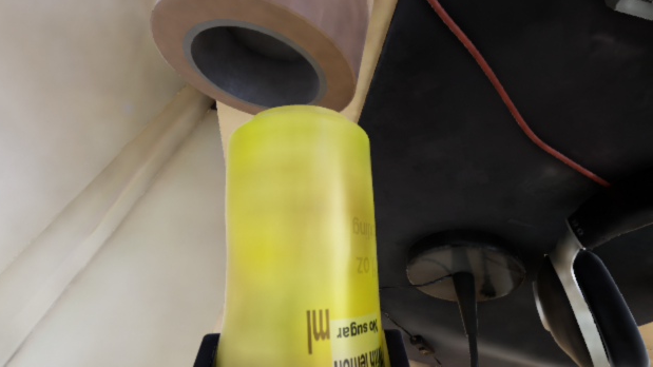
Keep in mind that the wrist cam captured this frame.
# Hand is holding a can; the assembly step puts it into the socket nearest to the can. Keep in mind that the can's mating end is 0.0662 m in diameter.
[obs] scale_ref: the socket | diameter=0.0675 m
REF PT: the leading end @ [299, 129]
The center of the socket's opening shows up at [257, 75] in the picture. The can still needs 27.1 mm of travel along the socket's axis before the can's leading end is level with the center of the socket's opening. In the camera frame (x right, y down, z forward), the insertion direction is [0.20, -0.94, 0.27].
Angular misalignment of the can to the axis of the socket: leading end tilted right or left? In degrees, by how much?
Left, 12°
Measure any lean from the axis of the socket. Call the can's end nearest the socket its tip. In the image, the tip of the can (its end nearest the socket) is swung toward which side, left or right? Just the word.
left
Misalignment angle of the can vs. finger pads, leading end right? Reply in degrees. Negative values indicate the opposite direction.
1
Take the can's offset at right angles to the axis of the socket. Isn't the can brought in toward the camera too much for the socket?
Yes
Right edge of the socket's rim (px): [318, 94]
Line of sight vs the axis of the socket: 60°
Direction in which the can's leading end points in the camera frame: [-0.02, -0.96, 0.27]
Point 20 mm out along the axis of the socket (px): [247, 109]
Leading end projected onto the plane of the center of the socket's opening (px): [311, 81]
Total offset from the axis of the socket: 29 mm
